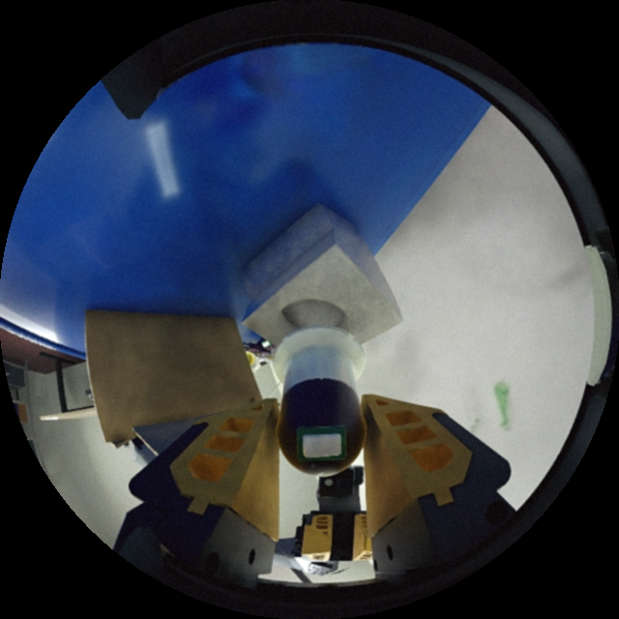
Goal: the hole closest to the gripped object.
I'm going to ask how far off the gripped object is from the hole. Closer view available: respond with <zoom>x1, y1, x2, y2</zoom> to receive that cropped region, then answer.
<zoom>170, 160, 460, 450</zoom>
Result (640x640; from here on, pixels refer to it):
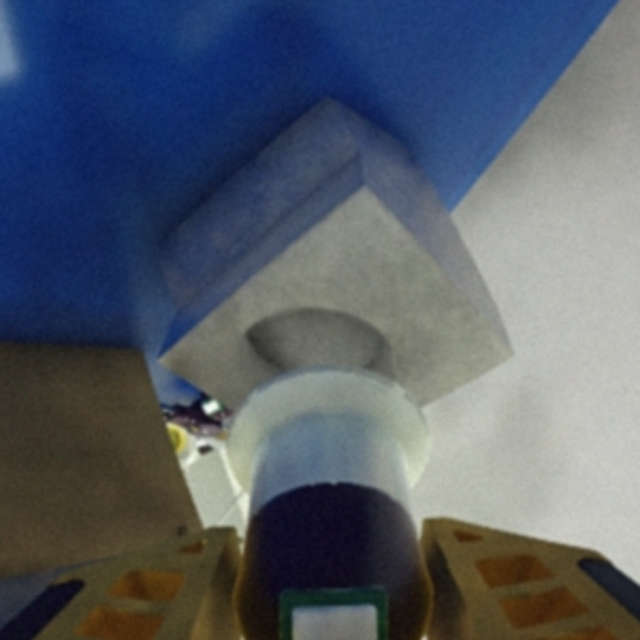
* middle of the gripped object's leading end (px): [328, 450]
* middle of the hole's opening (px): [314, 371]
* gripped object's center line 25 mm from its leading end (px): [331, 529]
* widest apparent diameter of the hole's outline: 165 px
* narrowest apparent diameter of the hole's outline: 114 px
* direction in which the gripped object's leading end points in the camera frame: [0.01, -0.43, 0.90]
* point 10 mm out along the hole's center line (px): [312, 397]
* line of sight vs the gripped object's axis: 40°
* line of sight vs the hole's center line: 47°
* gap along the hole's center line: 34 mm
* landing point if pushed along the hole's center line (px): [331, 353]
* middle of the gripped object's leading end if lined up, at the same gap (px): [307, 467]
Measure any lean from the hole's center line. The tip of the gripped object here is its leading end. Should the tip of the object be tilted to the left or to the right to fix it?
The tip should be tilted to the right.
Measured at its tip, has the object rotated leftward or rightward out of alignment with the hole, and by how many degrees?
Leftward, 2°
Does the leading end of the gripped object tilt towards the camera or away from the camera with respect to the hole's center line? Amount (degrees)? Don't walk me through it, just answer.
16° away
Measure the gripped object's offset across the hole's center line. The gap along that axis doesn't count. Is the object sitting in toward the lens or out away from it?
in
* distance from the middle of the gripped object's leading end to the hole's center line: 9 mm
